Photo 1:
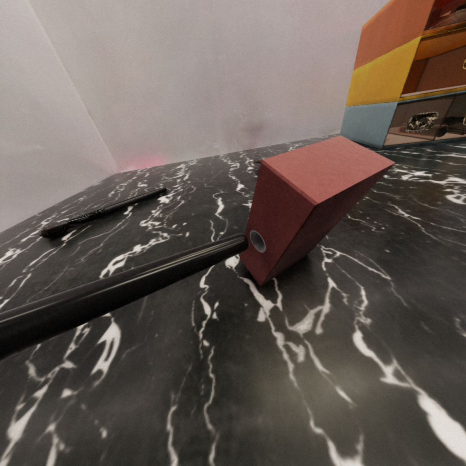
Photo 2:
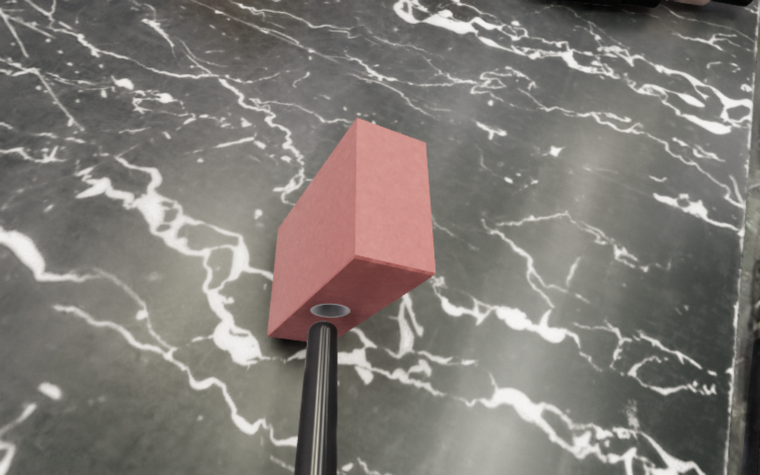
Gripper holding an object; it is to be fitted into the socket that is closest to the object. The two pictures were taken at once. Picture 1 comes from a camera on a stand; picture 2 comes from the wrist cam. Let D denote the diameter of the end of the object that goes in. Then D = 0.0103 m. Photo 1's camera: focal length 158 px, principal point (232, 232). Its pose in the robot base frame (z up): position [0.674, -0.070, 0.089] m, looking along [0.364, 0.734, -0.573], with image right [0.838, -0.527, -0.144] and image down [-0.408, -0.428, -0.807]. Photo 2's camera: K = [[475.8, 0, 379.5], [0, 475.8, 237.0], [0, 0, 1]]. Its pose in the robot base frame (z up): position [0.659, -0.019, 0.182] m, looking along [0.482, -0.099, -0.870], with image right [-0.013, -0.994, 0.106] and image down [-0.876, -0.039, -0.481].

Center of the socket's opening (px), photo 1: (257, 241)
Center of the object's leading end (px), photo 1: (247, 240)
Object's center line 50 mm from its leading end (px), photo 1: (133, 285)
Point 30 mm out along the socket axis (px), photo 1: (203, 270)
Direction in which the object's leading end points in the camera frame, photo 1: [0.85, -0.30, 0.43]
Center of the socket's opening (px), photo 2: (330, 310)
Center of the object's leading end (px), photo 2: (323, 322)
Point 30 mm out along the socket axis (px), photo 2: (326, 410)
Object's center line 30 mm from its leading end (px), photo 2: (318, 423)
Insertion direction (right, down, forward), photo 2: [-0.01, -0.88, 0.48]
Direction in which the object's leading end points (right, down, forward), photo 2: [-0.03, -0.81, 0.59]
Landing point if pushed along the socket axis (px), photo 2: (324, 308)
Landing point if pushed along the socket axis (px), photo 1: (254, 236)
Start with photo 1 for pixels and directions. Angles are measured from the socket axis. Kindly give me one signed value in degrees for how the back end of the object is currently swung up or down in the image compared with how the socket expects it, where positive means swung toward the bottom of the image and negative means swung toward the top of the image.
-5.2°
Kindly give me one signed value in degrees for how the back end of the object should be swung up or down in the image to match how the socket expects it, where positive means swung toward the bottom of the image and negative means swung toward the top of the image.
+5.2°
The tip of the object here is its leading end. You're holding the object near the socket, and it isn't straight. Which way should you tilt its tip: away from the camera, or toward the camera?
toward
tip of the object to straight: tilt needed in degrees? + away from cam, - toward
-5.0°
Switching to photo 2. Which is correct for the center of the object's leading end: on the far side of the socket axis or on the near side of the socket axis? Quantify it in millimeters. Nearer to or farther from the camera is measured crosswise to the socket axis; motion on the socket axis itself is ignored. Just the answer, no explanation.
Near side, 2.3 mm
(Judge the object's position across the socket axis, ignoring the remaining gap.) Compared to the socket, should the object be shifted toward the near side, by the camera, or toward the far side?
Toward the far side, 2.3 mm.
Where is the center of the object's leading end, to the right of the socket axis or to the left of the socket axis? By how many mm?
Left, 2.0 mm
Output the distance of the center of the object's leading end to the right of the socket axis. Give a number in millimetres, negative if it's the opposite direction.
-2.0
